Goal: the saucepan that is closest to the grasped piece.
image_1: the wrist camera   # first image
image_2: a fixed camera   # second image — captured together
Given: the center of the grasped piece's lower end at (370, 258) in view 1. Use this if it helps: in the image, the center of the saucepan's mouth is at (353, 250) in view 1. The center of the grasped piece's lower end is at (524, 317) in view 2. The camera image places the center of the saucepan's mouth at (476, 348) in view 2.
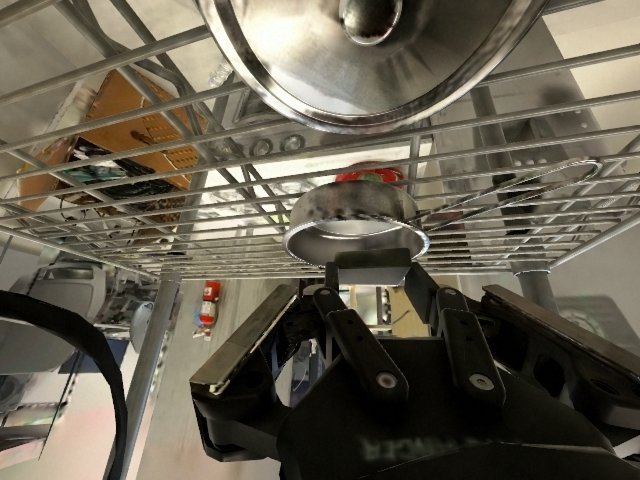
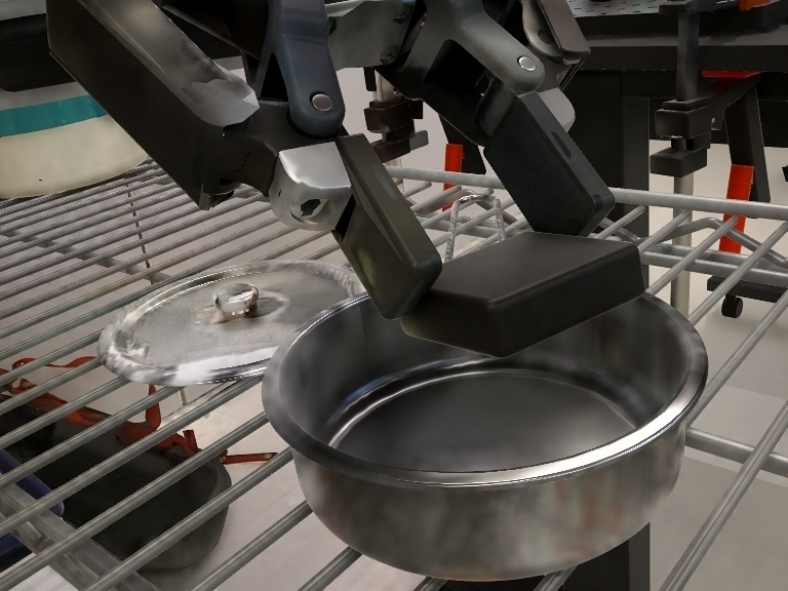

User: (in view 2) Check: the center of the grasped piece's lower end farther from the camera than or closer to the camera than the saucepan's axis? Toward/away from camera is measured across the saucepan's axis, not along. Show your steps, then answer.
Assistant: View 2: leading end at (524, 317), saucepan at (476, 348)
View 1: leading end at (370, 258), saucepan at (353, 250)
Let g be the gap along the axis, d the offset away from view 2's camera, and s the offset to the right in view 2
s ≈ 11.7 mm
In view 2 it looks 6.2 mm out along the axis: 0.88 g + 0.47 d - 0.02 s = 6.2
In view 1 it looks 5.3 mm out along the axis: 0.94 g - 0.25 d + 0.25 s = 5.3
Solving: g = 4.1 mm, d = 6.0 mm
Answer: Farther

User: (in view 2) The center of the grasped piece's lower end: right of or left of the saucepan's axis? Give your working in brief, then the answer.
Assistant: Leading end at (524, 317), saucepan at (476, 348)
Gap along the axis ≈ 4.1 mm
Pushed straight in, it lands at (525, 333)
Its miss has a component of 50.7 px right
Scale that way ≈ 4.35 px/mm
Offset = 50.7 / 4.35 = 11.7 mm
Answer: Right

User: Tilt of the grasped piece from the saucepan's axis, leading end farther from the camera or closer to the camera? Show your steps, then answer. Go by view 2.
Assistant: If it were straight, the grasped piece would be seen about 64° from end-on
It's seen about 70° from end-on
Its tail end leans 70 - 64 = 6° farther from the camera, so its leading end points closer to the camera
Answer: Closer
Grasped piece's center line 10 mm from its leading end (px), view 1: (372, 271)
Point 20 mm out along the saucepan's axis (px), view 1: (353, 278)
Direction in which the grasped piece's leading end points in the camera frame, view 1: [0.01, -0.87, 0.48]
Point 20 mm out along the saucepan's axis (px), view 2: (468, 268)
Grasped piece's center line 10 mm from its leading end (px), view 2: (520, 276)
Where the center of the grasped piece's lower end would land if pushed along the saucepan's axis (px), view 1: (370, 252)

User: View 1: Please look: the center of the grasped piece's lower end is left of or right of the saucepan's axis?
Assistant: Right

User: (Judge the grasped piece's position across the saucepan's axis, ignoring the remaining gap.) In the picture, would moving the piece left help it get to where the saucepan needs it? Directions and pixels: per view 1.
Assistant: Yes
